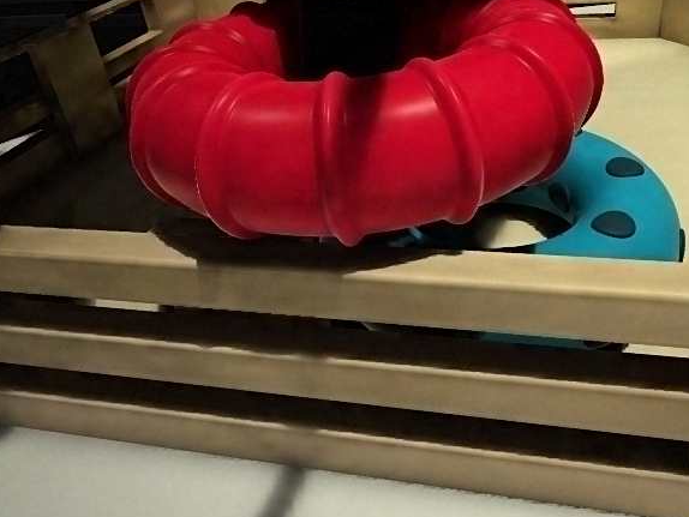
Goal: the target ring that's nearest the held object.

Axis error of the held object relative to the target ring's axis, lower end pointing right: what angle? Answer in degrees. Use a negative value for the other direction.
+1
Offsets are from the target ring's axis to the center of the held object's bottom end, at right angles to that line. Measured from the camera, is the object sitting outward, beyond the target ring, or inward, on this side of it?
Inward
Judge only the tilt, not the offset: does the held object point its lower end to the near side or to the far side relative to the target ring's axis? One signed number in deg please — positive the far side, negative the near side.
0
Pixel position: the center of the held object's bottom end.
(373, 143)
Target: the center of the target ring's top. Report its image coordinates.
(491, 175)
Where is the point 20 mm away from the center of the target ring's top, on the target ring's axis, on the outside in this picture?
(489, 106)
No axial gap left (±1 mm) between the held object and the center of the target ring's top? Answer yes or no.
No
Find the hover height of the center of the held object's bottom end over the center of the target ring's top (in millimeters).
22 mm
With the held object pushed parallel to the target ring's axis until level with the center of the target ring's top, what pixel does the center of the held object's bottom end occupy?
(384, 225)
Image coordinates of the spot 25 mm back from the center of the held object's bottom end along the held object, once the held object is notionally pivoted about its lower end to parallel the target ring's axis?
(359, 33)
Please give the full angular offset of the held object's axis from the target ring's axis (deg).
1°
